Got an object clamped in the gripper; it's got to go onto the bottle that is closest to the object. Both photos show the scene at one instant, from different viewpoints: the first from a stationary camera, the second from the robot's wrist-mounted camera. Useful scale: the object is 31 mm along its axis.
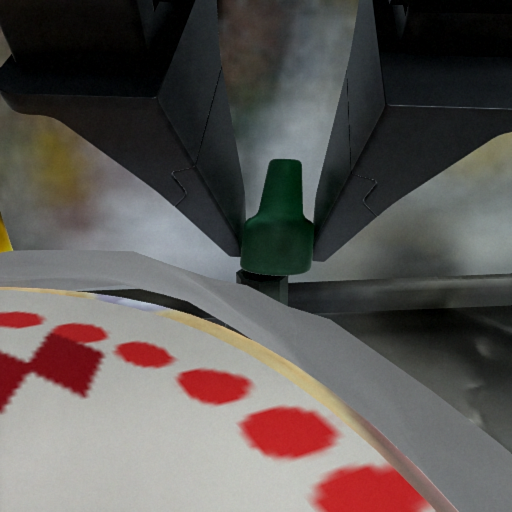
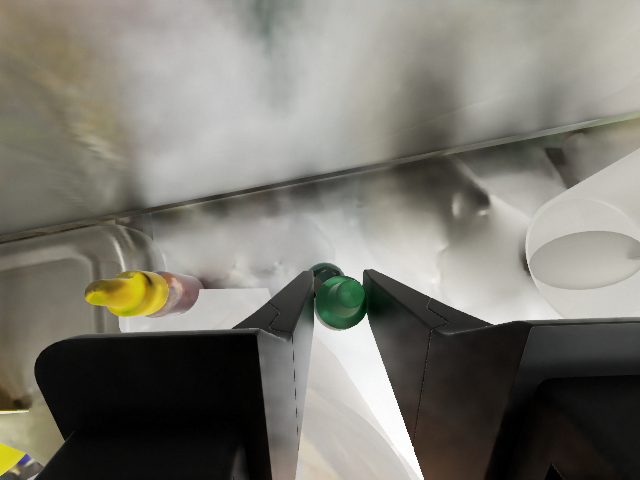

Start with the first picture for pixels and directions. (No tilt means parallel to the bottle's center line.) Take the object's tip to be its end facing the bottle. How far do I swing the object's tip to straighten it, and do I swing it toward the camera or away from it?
11°, away from the camera
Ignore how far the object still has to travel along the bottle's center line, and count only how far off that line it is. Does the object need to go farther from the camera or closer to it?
Farther from the camera, by 9.3 mm.
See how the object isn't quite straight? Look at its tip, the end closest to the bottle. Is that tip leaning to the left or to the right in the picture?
Left
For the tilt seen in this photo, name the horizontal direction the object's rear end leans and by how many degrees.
Right, 2°
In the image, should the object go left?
Yes
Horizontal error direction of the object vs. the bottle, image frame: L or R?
R
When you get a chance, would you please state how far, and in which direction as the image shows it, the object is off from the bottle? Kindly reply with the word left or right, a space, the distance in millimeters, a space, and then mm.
right 4.0 mm
